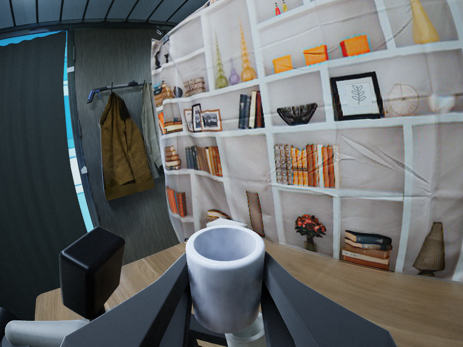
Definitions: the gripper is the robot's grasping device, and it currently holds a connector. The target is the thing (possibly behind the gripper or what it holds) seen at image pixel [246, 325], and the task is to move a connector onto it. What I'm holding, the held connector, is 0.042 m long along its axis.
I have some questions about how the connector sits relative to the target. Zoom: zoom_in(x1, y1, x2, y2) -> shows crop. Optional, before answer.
zoom_in(160, 177, 330, 347)
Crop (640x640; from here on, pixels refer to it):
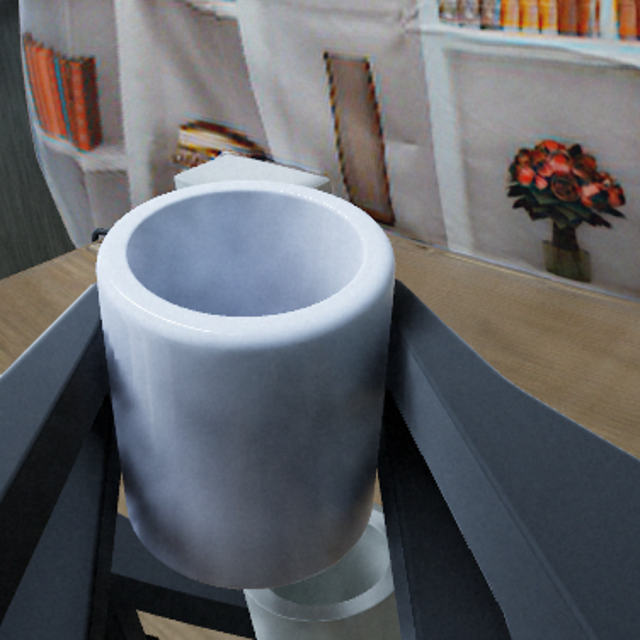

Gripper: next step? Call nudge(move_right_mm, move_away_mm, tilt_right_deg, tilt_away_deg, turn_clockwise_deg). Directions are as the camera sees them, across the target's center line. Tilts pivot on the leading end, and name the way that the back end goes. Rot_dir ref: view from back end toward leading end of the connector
nudge(8.7, 4.0, -8, 7, 0)

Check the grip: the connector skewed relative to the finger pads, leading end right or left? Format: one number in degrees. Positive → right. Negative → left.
0
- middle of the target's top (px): (324, 557)
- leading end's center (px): (249, 498)
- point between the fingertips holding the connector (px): (246, 317)
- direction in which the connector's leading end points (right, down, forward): [0.00, 0.96, 0.27]
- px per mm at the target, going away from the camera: 4.5
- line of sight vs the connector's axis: 41°
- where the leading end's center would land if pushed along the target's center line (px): (270, 586)
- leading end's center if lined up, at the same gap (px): (307, 469)
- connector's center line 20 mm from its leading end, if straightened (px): (223, 384)
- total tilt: 11°
